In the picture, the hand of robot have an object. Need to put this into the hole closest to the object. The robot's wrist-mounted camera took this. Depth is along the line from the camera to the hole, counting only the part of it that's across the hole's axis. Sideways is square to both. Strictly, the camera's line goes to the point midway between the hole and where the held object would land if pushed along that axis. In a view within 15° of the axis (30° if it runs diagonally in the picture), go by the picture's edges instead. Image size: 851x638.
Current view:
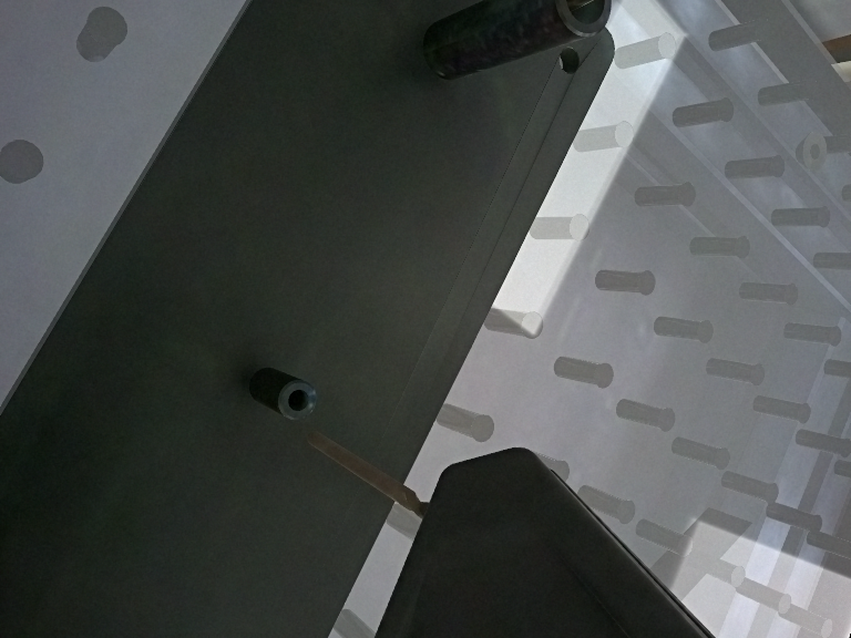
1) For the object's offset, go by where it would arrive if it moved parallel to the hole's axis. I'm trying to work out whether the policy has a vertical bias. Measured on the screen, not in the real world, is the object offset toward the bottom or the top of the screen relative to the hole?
Bottom
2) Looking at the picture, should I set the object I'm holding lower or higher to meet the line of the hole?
higher
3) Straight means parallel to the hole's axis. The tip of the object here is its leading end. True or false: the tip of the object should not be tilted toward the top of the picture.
True
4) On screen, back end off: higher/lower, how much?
Lower, 1.9°
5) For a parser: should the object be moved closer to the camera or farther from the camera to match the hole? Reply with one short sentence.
It should be moved closer to the camera.
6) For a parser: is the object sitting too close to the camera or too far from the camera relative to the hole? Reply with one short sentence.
It is too far from the camera.
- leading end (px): (313, 437)
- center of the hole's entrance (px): (298, 400)
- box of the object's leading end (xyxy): [306, 430, 320, 444]
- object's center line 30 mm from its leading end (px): (405, 497)
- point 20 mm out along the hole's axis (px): (353, 425)
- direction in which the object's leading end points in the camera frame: [-0.51, -0.12, 0.85]
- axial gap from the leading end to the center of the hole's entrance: 2 mm
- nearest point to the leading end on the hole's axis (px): (302, 402)
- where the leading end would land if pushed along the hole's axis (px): (309, 435)
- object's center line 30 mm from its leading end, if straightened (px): (406, 488)
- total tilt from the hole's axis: 2.2 degrees
